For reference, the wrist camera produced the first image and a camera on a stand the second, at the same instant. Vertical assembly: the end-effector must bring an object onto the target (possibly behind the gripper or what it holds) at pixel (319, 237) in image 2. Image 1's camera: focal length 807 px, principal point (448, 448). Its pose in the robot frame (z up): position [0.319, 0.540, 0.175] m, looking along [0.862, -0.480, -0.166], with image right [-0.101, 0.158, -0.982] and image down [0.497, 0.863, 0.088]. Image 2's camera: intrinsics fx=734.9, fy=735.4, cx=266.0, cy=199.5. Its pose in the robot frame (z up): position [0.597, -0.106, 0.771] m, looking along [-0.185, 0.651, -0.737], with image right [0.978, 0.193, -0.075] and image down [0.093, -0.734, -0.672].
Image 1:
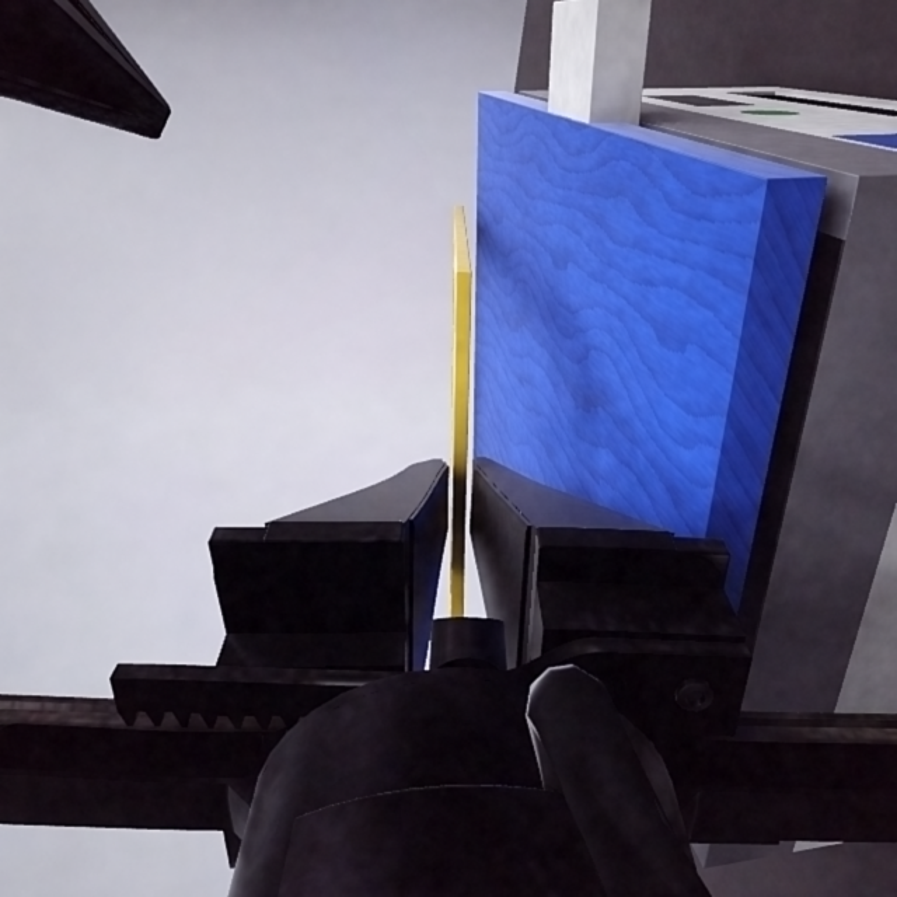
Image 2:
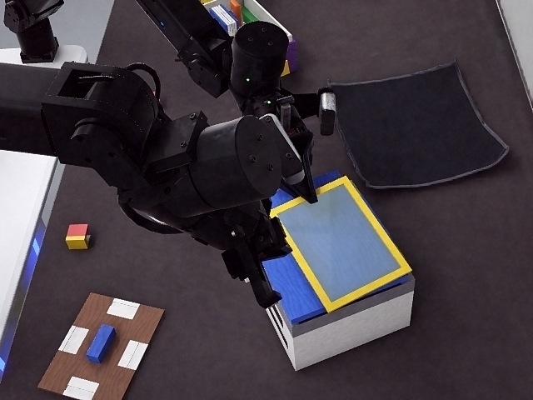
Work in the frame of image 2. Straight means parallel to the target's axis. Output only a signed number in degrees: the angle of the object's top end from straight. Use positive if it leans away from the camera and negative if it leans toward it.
-11

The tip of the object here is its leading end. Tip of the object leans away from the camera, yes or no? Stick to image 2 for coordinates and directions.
Yes

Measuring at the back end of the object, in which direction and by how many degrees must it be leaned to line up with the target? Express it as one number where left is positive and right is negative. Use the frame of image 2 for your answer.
+4°

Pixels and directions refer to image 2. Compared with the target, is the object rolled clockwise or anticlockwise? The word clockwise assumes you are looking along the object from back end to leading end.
anticlockwise

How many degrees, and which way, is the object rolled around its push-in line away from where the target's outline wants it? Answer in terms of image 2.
5° counterclockwise.

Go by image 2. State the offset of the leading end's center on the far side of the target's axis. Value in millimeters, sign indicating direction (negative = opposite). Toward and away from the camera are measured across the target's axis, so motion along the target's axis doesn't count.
-20.9

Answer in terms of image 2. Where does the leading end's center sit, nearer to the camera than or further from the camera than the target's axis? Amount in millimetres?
nearer, 20.9 mm

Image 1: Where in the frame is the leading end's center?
(462, 404)

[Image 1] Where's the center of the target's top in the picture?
(545, 406)

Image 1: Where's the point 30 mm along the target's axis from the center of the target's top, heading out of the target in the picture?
(438, 415)

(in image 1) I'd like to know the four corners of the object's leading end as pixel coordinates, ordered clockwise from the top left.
(463, 205), (471, 272), (461, 691), (458, 469)

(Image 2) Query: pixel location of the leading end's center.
(337, 241)

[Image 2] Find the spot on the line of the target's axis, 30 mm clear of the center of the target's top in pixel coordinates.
(319, 220)

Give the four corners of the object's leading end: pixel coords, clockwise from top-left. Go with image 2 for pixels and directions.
(266, 212), (345, 176), (411, 271), (328, 313)

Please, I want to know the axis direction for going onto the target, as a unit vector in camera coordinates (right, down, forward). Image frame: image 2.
[0.08, 0.67, 0.74]

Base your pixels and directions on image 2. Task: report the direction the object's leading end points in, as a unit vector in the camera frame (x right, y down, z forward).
[0.01, 0.53, 0.85]

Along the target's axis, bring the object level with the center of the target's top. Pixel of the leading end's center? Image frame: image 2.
(337, 251)

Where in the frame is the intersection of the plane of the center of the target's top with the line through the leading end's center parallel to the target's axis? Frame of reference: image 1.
(517, 400)

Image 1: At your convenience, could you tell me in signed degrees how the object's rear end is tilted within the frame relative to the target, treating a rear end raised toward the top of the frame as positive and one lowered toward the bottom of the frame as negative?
+5°

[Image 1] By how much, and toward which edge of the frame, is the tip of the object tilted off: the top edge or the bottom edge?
5° toward the bottom edge

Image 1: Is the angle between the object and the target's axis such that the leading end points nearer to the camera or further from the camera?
nearer

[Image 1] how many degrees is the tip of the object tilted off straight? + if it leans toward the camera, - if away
+10°

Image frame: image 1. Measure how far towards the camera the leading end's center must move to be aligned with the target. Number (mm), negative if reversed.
+29.0

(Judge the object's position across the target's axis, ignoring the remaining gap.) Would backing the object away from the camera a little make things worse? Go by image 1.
Yes
